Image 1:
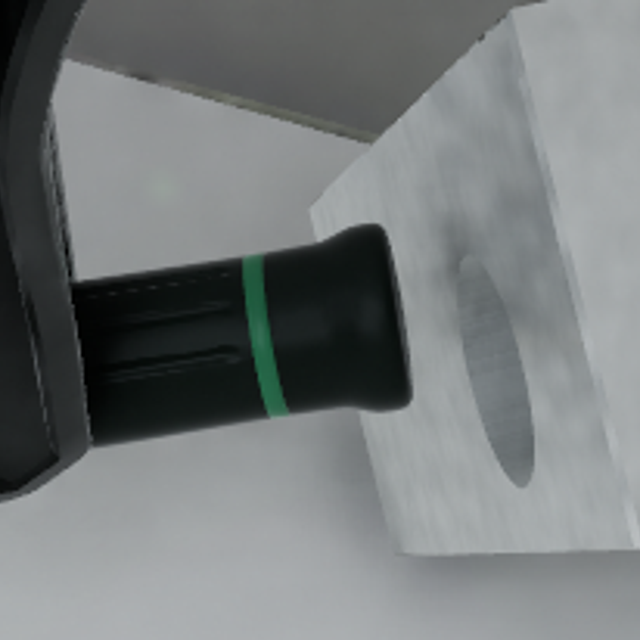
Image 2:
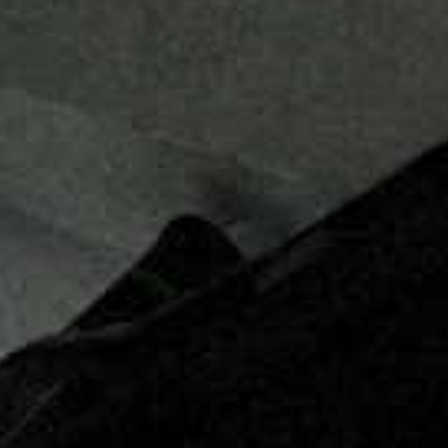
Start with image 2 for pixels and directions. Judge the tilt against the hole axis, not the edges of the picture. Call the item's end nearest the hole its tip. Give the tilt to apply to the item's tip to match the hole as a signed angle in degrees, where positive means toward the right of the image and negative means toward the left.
-14°
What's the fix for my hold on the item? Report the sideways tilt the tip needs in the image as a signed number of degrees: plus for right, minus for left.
-14°
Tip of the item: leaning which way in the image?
Right
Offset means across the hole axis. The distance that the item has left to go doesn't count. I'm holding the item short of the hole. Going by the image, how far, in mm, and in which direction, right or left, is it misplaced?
10.5 mm, left
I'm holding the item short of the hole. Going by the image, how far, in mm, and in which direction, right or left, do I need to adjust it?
10.5 mm, right
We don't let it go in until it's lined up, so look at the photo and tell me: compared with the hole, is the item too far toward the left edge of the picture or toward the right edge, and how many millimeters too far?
Toward the left edge, 10.5 mm
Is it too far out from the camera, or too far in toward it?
Too far in toward the camera, 3.6 mm.
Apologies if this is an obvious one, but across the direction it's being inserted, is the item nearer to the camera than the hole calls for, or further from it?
nearer
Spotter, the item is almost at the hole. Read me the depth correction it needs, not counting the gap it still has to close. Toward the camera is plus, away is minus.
-3.6 mm
